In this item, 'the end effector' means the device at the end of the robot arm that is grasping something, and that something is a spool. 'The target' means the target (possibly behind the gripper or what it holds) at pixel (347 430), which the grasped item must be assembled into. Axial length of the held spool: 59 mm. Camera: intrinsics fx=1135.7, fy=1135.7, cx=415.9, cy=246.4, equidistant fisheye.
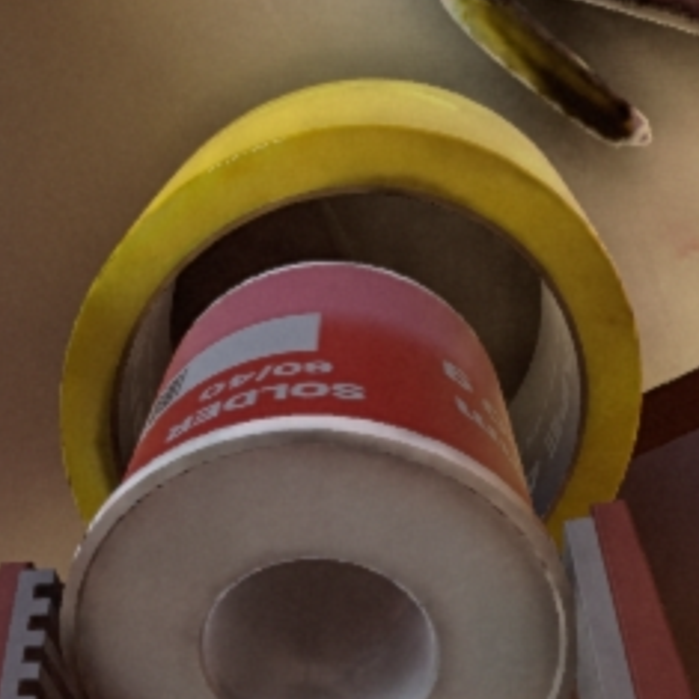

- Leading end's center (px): (331, 423)
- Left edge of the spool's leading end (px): (162, 408)
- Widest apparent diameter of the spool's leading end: 338 px
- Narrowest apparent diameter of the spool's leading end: 304 px
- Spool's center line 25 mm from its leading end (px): (326, 506)
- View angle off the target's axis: 25.9 deg
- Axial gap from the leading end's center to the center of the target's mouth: 14.2 mm
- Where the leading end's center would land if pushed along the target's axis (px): (335, 386)
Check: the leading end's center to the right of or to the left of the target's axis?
Left
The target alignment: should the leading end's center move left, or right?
Right
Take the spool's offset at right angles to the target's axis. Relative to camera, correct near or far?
Far
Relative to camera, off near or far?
Near
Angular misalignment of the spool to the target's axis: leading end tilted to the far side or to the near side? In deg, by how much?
0.0 deg
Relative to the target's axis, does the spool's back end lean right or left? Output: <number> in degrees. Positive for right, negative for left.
1.2
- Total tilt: 1.2 deg
